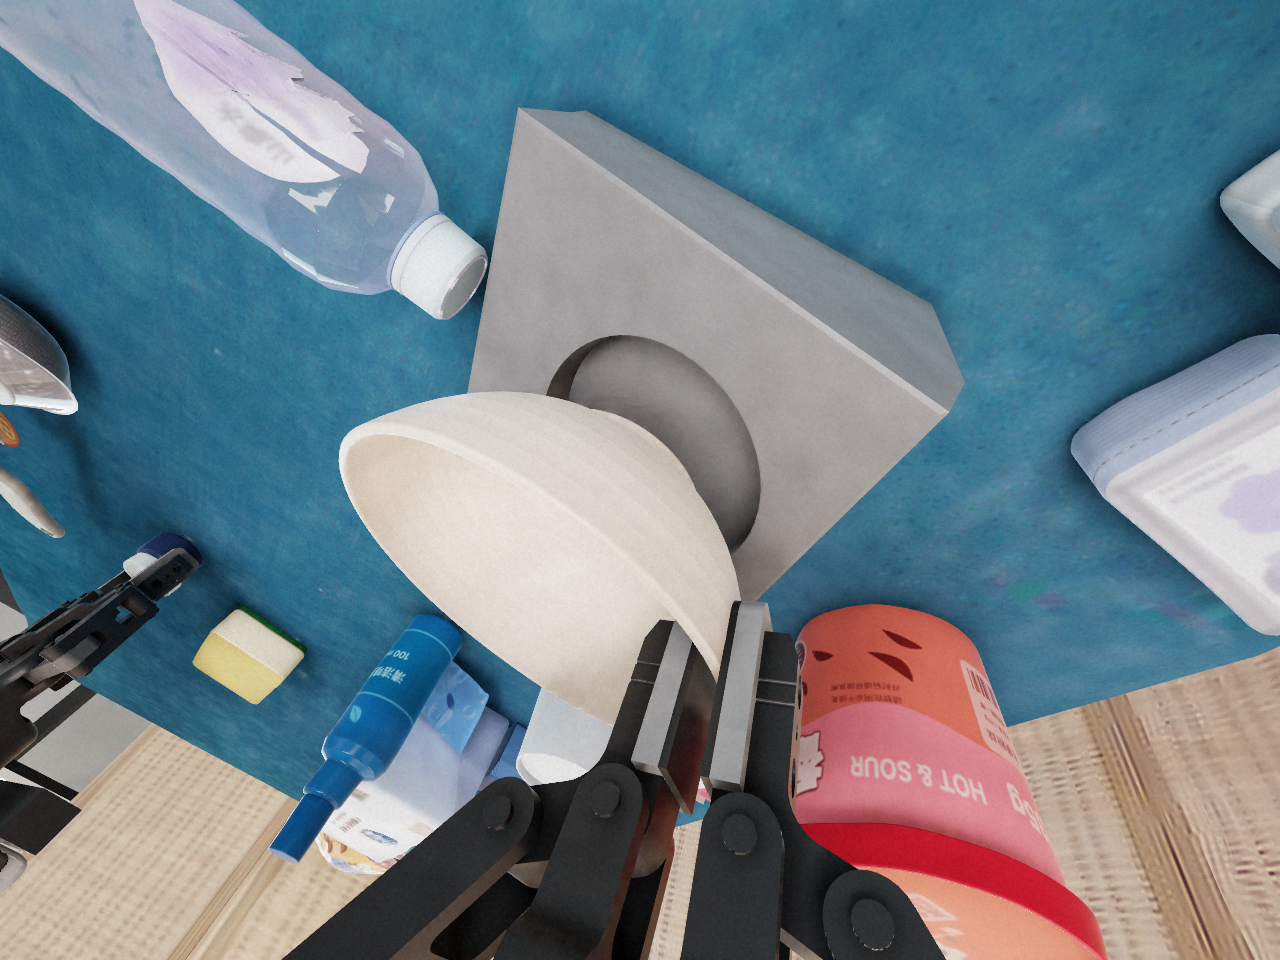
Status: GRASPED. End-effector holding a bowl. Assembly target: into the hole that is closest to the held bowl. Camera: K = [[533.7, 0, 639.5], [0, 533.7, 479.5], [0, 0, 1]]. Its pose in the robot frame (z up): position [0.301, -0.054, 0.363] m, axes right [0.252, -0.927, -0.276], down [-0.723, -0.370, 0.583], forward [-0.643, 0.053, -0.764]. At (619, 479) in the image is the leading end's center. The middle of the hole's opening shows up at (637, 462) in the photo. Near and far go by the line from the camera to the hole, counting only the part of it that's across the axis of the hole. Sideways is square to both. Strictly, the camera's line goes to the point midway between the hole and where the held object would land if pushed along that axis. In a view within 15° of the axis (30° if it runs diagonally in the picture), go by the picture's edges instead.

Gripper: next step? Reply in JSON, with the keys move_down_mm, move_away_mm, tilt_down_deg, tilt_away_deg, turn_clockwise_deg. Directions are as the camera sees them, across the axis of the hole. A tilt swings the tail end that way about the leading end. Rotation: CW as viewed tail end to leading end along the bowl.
{"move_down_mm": -1.1, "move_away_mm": -0.8, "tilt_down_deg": -14, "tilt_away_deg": -8, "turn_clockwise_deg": 0}
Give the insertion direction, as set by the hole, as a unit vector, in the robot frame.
[0.00, -0.34, -0.94]
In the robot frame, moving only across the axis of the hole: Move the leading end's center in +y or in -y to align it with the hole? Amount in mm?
+y, 0.5 mm
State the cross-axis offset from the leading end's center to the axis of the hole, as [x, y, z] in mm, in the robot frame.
[1.2, 0.5, -0.2]
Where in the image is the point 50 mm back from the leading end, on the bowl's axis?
(521, 600)
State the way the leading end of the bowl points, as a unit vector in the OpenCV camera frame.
[0.50, -0.65, 0.58]
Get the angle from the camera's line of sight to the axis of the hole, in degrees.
45°
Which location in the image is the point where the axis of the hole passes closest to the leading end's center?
(618, 475)
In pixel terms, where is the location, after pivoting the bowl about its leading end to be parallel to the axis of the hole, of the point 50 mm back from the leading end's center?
(500, 561)
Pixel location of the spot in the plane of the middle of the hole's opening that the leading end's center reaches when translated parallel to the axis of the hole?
(638, 465)
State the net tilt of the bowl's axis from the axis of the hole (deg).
16°
